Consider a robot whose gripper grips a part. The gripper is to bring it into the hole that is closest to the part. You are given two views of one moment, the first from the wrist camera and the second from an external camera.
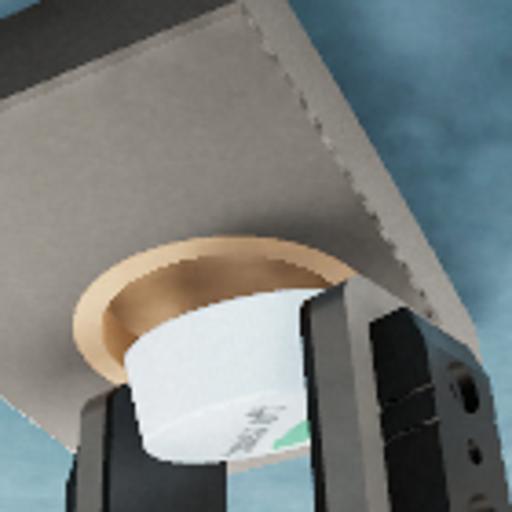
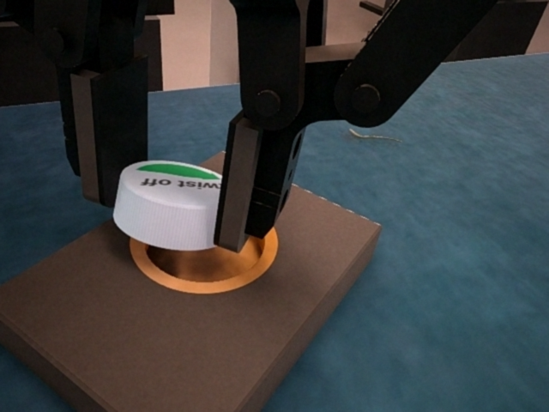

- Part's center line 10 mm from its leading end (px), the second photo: (180, 188)
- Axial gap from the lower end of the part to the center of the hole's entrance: 7.0 mm
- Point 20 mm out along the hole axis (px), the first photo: (231, 457)
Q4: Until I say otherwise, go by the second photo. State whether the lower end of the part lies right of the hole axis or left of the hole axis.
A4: Left
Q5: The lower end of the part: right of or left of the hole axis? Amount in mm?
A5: Left, 8.9 mm
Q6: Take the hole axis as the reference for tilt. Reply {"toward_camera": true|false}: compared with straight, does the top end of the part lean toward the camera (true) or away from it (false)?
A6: {"toward_camera": false}
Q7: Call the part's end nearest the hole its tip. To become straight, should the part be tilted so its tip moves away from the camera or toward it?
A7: It should be tilted so its tip moves away from the camera.
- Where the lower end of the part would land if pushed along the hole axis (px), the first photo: (247, 296)
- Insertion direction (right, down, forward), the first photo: [0.00, -0.71, 0.70]
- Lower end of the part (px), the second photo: (174, 221)
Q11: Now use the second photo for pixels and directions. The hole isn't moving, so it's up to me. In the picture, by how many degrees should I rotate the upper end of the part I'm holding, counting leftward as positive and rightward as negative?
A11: 10°
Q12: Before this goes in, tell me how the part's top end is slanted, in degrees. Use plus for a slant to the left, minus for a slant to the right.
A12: -10°
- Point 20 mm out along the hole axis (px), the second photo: (206, 182)
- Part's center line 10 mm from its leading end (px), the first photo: (264, 411)
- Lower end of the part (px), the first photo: (249, 339)
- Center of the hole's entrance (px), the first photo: (226, 332)
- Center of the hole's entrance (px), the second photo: (205, 237)
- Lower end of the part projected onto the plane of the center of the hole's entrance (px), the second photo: (175, 239)
